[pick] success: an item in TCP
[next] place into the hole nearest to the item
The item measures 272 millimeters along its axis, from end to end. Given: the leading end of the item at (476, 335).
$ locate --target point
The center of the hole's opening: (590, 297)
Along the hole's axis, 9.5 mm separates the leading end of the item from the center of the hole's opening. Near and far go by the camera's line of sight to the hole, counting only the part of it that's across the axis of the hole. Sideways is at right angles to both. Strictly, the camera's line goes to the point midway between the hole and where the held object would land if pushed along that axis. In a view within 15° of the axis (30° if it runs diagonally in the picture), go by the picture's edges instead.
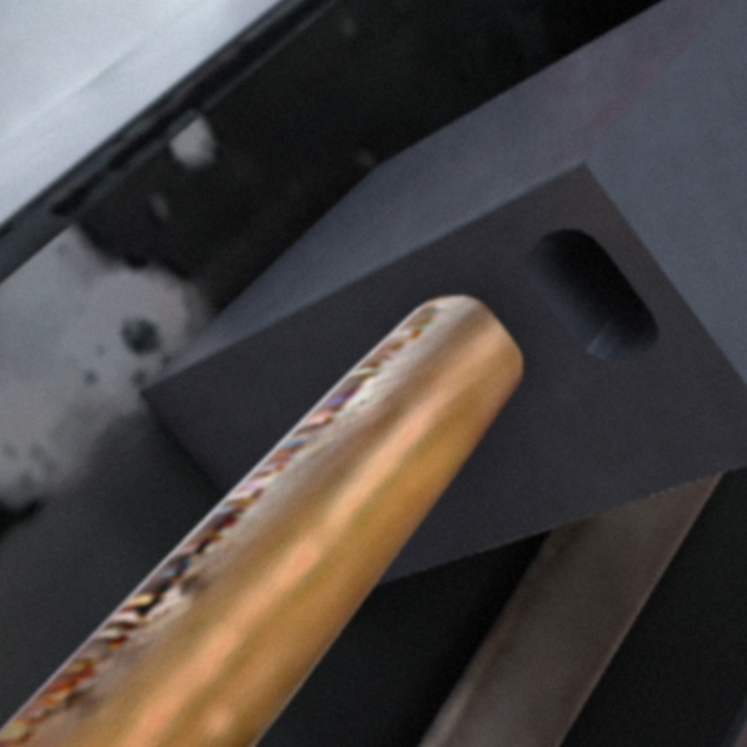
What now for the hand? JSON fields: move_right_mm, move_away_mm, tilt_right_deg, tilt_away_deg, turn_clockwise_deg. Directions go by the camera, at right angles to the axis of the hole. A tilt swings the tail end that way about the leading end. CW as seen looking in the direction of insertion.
{"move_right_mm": 5.8, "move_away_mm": -3.6, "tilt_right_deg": 0, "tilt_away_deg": -1, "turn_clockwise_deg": 0}
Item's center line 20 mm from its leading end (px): (357, 475)
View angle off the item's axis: 50°
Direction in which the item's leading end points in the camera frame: [0.44, -0.57, 0.70]
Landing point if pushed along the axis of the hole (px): (525, 278)
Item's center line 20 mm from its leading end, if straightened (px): (357, 472)
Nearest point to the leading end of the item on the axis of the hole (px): (543, 355)
